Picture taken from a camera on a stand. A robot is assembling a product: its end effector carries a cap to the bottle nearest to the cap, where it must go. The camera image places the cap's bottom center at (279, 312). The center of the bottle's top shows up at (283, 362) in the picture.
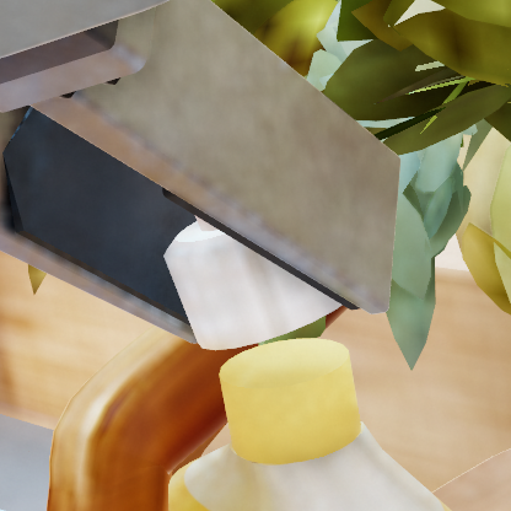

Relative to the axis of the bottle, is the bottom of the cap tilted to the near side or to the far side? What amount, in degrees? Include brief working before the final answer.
Bottom at (279, 312)
10 mm back along its center line: (259, 260)
If it were straight, that would be at (269, 259)
The difference has a component of 1.1 px to the far side
At about 1.61 px/mm, that's 1.1 / 1.61 = 0.7 mm
Its top leans asin(0.7 / 10) = 4° that way, so its bottom points to the near side
Answer: Near side, 4°
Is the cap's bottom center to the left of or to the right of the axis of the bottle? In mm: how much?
Right, 0.8 mm
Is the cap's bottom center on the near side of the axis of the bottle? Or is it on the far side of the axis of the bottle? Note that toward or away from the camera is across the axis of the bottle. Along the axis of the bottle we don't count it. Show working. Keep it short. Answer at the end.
Bottom at (279, 312), bottle at (283, 362)
Gap along the axis ≈ 15.6 mm
Pushed straight on, it lands at (293, 393)
Its miss has a component of 31.7 px to the near side
Scale that way ≈ 1.92 px/mm
Offset = 31.7 / 1.92 = 16.5 mm
Answer: Near side
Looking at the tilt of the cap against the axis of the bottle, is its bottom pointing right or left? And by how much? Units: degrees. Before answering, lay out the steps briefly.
Bottom at (279, 312)
10 mm back along its center line: (259, 260)
If it were straight, that would be at (269, 259)
The difference has a component of 10.5 px left
At about 5.64 px/mm, that's 10.5 / 5.64 = 1.9 mm
Its top leans asin(1.9 / 10) = 11° that way, so its bottom points right
Answer: Right, 11°
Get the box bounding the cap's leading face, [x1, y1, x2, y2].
[199, 276, 360, 350]
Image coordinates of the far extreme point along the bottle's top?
(280, 340)
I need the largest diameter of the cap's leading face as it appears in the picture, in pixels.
172 px
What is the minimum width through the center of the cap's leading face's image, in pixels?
42 px
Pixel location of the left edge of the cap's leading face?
(197, 342)
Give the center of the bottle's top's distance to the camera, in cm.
31.7 cm
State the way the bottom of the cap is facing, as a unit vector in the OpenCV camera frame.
[0.36, 0.92, 0.15]
